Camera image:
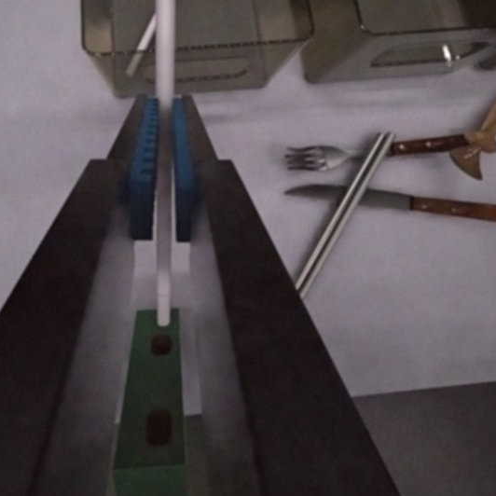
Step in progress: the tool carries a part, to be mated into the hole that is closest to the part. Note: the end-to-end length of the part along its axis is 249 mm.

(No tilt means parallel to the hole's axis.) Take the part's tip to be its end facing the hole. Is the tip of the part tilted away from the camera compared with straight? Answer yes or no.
yes

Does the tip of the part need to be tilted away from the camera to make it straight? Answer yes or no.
no

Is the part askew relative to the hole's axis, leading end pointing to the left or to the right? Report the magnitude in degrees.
Left, 3 deg

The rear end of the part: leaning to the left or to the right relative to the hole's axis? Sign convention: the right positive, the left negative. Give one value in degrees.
+3

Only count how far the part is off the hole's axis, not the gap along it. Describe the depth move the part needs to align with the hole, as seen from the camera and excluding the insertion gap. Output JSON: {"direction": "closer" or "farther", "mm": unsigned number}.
{"direction": "farther", "mm": 1.8}

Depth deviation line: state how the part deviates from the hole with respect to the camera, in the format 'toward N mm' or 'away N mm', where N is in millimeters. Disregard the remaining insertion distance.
toward 1.8 mm

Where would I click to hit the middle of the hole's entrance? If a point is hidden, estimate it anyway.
[161, 344]

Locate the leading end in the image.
[163, 320]

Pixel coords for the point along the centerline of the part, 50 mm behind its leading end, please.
[163, 257]

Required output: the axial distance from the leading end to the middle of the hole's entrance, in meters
0.0200 m

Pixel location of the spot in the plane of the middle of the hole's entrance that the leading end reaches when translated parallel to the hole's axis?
[165, 347]
